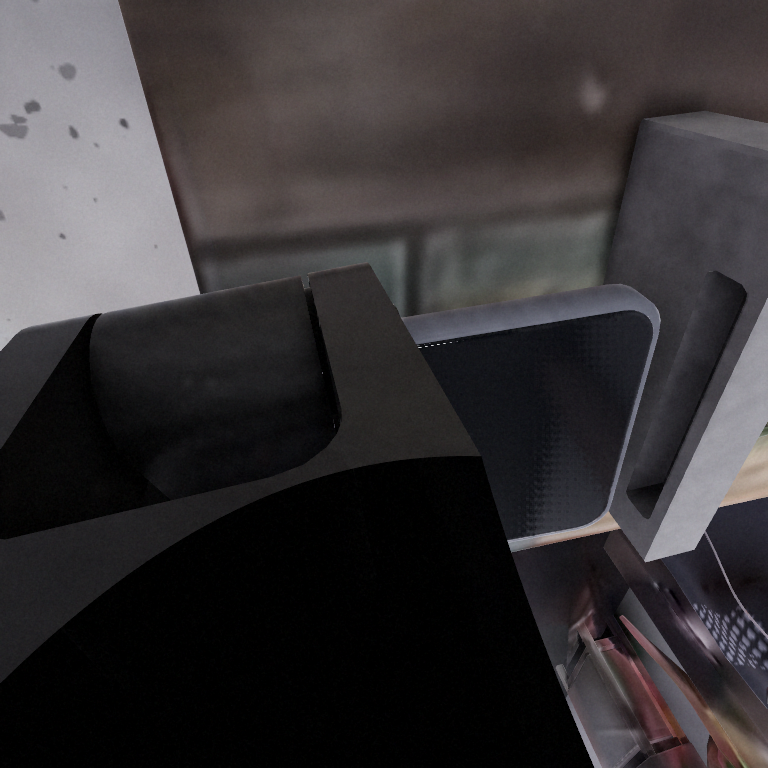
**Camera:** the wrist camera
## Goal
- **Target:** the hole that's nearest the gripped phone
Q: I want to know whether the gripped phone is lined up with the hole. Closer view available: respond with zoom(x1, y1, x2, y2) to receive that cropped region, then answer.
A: zoom(318, 160, 768, 610)
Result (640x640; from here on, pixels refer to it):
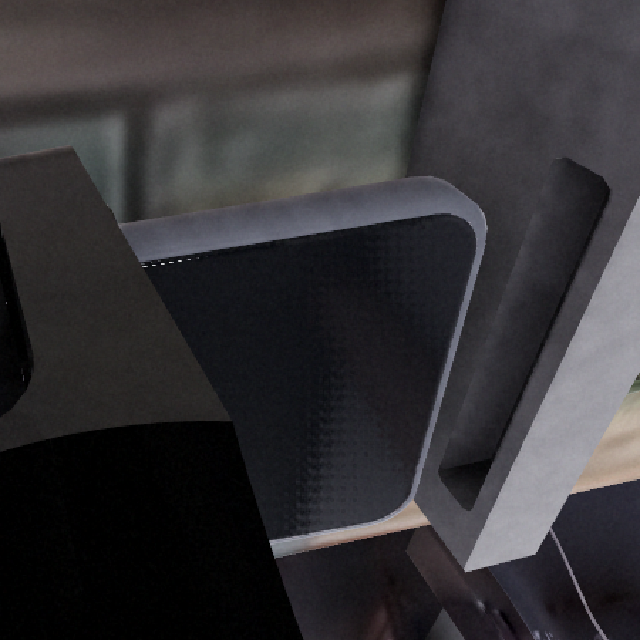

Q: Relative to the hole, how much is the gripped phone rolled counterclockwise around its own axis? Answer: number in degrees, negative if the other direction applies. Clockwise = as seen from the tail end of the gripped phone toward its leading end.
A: 1

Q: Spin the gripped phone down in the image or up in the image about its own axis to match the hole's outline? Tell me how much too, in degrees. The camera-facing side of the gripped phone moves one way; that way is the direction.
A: Down, 1 deg

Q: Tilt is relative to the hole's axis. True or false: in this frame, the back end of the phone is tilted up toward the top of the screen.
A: True

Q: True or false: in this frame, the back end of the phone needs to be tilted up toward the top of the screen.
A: False

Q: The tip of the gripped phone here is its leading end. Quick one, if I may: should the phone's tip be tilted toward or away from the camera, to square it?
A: Away

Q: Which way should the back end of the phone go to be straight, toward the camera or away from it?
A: Toward the camera, by 4°.

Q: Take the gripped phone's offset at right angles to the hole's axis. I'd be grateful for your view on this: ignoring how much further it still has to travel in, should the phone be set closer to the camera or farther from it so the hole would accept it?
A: farther

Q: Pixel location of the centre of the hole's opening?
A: [505, 362]

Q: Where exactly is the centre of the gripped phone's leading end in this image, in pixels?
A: [438, 370]

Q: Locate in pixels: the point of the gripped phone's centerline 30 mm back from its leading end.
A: [261, 401]

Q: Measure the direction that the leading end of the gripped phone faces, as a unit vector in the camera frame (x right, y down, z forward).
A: [0.99, -0.16, 0.05]

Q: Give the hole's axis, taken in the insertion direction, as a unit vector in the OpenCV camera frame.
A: [0.97, -0.19, 0.13]

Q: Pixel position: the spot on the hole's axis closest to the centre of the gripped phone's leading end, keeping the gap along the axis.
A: [434, 378]

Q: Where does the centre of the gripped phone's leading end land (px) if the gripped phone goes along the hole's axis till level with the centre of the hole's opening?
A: [510, 354]

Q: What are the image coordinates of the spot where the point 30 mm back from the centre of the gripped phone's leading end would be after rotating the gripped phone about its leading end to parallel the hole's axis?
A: [266, 407]
